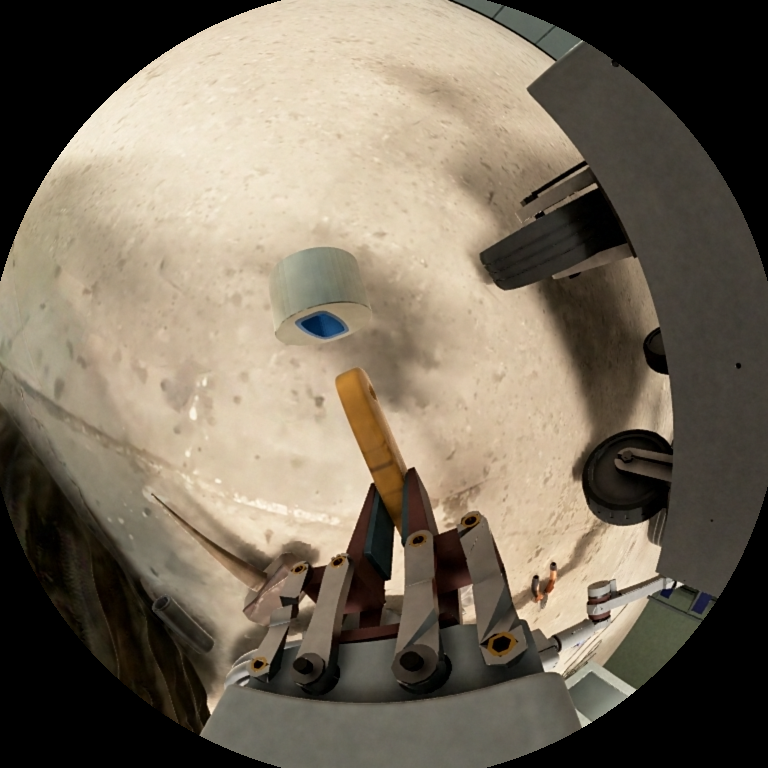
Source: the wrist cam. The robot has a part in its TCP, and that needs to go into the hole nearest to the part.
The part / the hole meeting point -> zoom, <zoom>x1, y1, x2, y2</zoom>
<zoom>200, 190, 500, 490</zoom>
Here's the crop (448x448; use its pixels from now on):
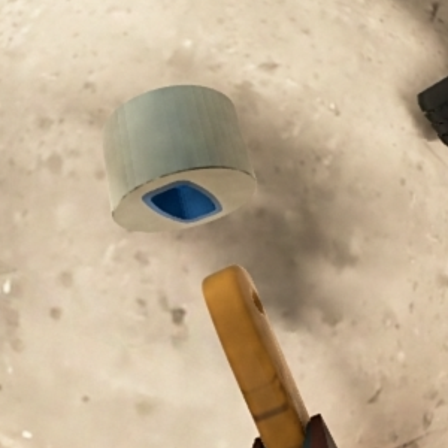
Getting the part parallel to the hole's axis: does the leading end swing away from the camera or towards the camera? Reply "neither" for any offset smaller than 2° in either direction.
towards
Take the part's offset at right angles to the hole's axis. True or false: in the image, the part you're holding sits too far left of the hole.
False
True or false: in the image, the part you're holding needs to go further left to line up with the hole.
True
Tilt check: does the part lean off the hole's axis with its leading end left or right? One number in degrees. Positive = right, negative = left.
-6
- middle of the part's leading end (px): (223, 273)
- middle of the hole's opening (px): (185, 204)
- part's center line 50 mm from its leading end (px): (270, 389)
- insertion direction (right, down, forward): [-0.27, -0.96, 0.13]
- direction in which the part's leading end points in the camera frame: [-0.38, -0.89, 0.25]
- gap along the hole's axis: 33.7 mm
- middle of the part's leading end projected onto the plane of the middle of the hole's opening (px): (204, 197)
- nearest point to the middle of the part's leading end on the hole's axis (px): (203, 279)
